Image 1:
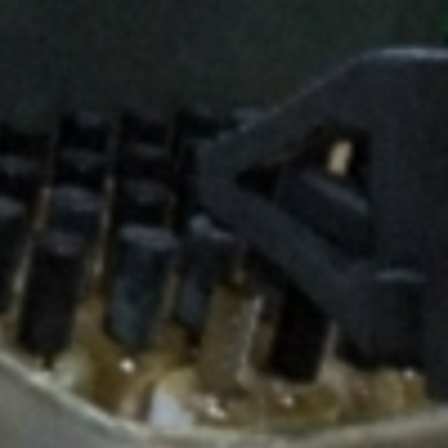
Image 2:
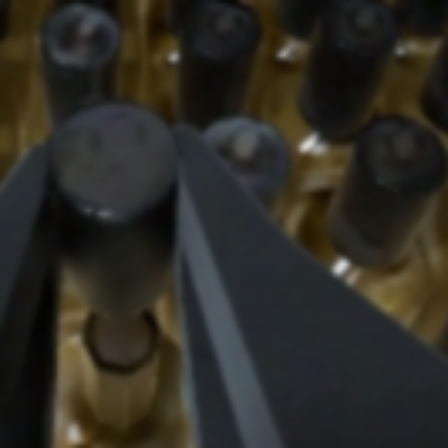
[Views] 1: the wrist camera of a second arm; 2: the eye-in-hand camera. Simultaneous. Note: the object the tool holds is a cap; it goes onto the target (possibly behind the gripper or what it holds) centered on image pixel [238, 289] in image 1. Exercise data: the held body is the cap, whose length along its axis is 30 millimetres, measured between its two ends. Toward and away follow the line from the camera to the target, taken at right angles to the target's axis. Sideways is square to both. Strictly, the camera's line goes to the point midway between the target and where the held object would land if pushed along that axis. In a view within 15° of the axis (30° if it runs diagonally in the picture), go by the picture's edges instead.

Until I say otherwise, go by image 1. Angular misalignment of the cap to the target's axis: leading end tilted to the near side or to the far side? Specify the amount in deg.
far side, 2 deg
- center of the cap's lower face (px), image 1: (237, 227)
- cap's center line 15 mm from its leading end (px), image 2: (116, 212)
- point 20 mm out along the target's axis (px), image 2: (122, 277)
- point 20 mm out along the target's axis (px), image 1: (255, 217)
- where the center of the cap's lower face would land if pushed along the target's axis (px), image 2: (118, 304)
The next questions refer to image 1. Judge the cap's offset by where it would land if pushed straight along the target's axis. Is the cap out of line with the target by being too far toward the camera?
No
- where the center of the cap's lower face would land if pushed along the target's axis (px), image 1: (225, 282)
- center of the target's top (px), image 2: (121, 334)
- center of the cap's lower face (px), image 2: (119, 260)
